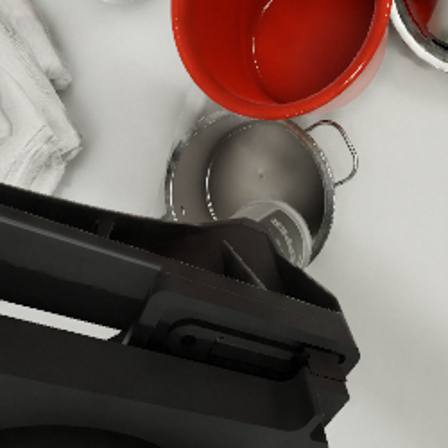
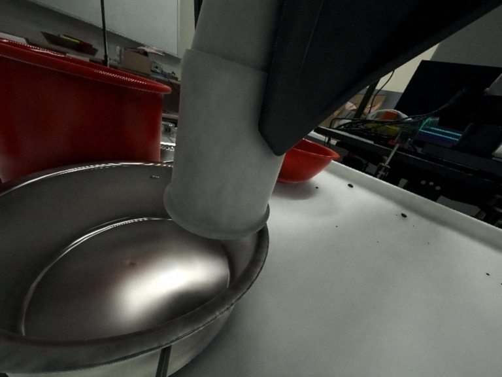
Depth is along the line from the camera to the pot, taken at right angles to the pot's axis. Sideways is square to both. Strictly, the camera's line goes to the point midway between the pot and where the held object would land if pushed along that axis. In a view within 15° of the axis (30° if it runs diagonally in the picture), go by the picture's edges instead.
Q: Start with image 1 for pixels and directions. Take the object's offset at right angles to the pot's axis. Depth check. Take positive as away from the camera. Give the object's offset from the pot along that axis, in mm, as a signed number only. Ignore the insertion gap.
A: -3.6
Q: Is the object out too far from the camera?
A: No
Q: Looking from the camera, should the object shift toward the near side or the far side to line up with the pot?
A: Far side
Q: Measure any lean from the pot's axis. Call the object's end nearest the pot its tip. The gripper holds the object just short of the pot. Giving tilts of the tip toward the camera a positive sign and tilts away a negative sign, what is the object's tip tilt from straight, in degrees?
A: +5.6°
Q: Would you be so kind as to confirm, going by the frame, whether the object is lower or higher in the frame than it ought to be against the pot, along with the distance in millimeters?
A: Lower, 26.1 mm
